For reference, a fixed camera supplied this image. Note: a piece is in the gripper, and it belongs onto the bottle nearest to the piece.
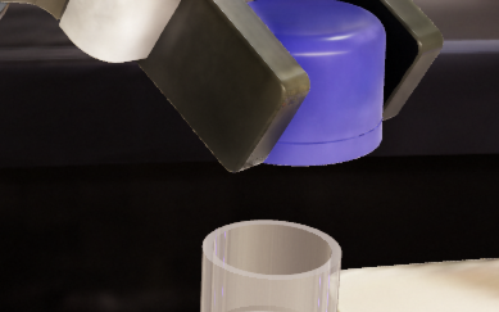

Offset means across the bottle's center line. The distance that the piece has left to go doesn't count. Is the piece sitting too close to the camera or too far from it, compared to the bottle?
Too far
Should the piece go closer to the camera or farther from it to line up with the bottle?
Closer
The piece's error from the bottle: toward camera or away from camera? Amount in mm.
Away from camera, 1.9 mm.
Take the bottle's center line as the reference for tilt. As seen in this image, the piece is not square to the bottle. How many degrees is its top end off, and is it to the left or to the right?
3 degrees, to the left
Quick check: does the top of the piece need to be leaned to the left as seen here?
No.
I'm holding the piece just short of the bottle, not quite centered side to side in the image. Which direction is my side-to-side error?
Rightward.
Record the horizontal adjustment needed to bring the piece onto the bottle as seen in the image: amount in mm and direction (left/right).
3.3 mm left
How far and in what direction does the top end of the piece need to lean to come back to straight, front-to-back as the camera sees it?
3° toward the camera
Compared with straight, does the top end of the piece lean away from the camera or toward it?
away
